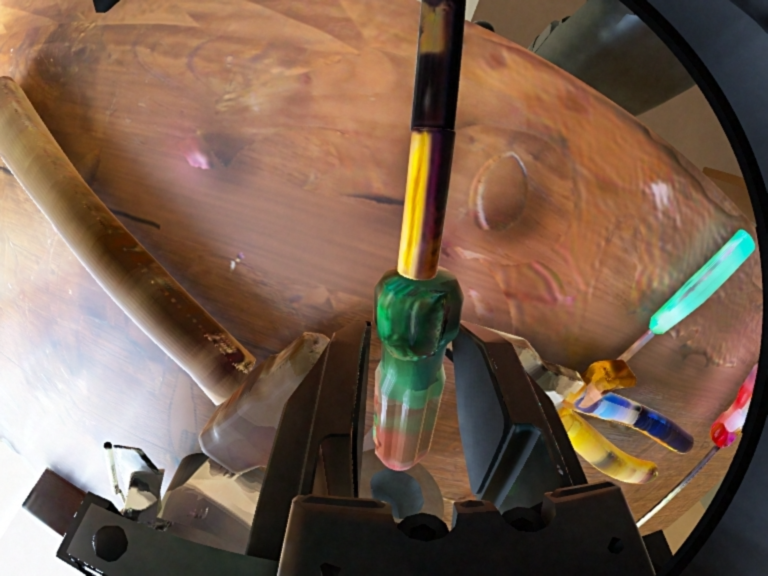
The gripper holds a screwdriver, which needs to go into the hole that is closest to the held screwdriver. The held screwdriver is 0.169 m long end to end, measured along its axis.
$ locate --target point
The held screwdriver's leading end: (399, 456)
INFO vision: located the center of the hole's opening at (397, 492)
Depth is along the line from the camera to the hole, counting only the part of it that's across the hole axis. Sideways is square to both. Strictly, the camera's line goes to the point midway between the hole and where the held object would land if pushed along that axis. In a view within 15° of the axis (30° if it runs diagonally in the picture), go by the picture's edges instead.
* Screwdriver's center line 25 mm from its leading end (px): (405, 417)
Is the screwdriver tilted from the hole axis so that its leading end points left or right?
Right
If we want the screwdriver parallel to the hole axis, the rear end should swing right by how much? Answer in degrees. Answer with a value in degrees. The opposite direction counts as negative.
18
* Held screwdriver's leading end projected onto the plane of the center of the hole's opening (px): (376, 479)
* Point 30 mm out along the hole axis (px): (434, 457)
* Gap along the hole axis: 21 mm
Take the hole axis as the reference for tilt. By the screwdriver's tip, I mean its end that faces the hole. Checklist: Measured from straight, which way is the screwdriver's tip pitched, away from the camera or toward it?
The tip is pitched 18° away from the camera.
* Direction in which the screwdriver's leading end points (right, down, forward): [-0.05, 0.88, 0.48]
